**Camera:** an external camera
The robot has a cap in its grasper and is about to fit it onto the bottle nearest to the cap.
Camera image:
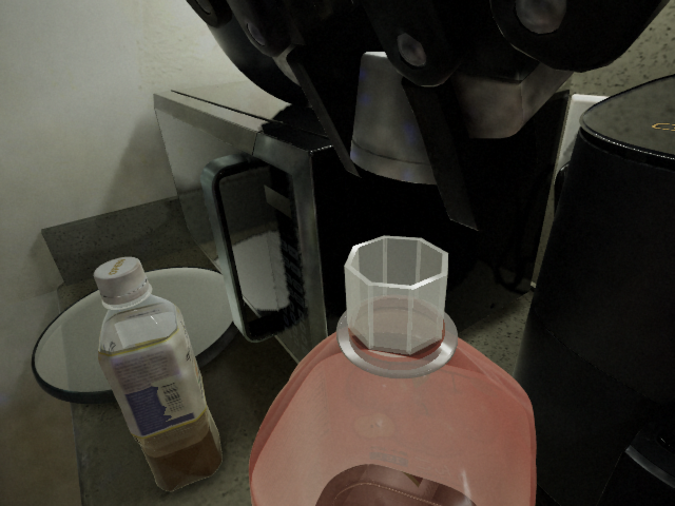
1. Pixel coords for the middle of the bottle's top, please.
(396,259)
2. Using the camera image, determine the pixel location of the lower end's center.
(414,163)
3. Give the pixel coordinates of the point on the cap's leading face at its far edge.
(413,147)
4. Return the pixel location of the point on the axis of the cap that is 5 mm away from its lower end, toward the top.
(418,142)
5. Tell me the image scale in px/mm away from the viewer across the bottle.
2.0
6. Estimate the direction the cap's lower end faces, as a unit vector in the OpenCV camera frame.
[-0.07, 0.87, 0.48]
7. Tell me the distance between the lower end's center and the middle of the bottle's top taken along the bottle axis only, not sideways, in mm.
21
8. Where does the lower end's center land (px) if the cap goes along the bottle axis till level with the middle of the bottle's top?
(411,241)
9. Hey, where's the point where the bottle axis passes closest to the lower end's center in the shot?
(398,176)
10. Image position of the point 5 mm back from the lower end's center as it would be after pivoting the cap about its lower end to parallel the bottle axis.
(415,142)
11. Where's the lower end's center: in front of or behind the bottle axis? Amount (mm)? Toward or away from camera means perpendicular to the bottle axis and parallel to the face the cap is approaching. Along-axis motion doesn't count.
10 mm behind
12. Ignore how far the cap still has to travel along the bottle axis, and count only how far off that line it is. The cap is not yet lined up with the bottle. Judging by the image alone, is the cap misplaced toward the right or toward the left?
Toward the right
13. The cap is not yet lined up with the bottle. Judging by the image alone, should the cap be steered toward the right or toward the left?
Toward the left
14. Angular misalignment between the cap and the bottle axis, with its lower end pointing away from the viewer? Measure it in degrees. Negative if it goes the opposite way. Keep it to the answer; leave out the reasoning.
-2
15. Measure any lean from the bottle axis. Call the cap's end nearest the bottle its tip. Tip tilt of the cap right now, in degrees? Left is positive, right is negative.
+7°
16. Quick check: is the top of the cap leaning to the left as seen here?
No.
